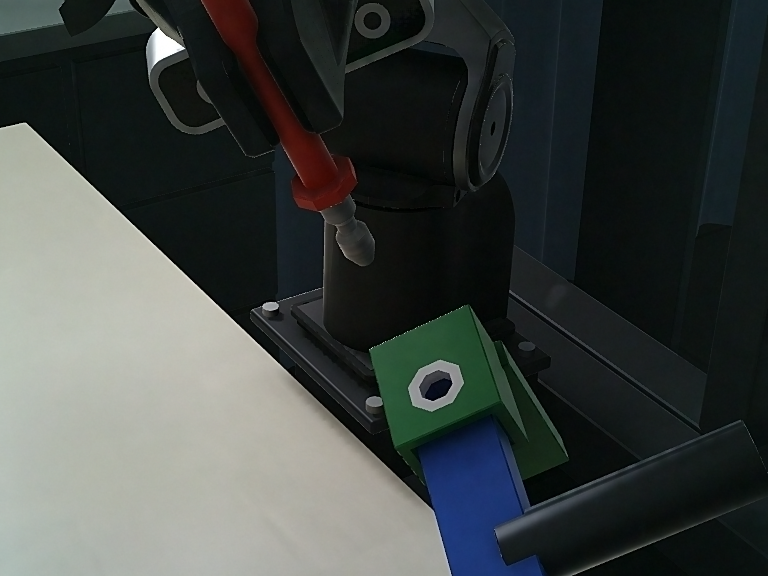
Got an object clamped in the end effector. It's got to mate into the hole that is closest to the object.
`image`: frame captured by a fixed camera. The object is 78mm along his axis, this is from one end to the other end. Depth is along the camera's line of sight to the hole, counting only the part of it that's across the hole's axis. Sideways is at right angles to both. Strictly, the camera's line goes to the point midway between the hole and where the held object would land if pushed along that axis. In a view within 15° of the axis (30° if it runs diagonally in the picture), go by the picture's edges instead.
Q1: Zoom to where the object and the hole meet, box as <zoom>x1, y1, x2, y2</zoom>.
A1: <zoom>250, 100, 590, 440</zoom>
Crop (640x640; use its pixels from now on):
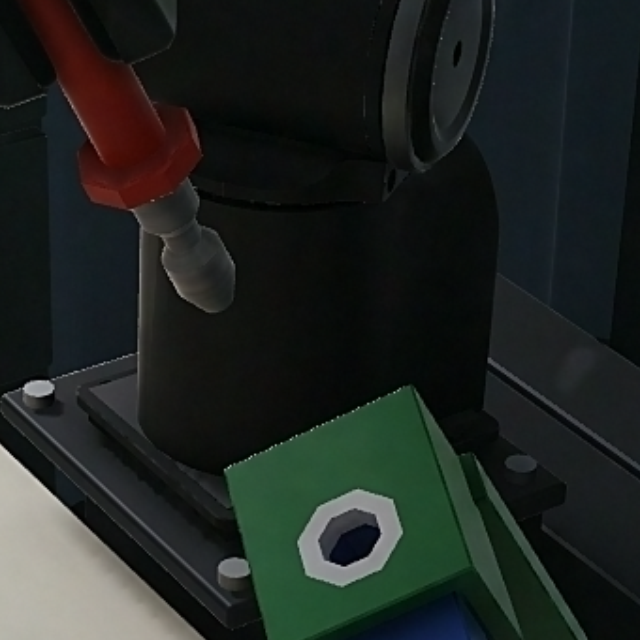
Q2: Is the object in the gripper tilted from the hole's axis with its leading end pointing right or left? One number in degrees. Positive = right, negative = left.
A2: -5
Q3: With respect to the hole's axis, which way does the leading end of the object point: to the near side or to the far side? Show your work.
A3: If it were straight, the object would be seen about 46° from end-on
It's seen about 50° from end-on
Its tail end leans 50 - 46 = 4° to the far side, so its leading end points to the near side
Final answer: near side
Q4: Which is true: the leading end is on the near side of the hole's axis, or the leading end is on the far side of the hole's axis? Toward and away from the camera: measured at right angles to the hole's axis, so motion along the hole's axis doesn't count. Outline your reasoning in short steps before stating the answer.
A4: Leading end at (219, 302), hole at (349, 537)
Gap along the axis ≈ 31.5 mm
Pushed straight in, it lands at (343, 479)
Its miss has a component of 51.2 px to the far side
Scale that way ≈ 7.27 px/mm
Offset = 51.2 / 7.27 = 7.0 mm
Final answer: far side
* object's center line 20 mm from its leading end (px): (138, 154)
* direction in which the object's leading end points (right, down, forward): [0.36, 0.66, 0.66]
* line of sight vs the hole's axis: 40°
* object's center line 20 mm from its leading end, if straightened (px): (128, 173)
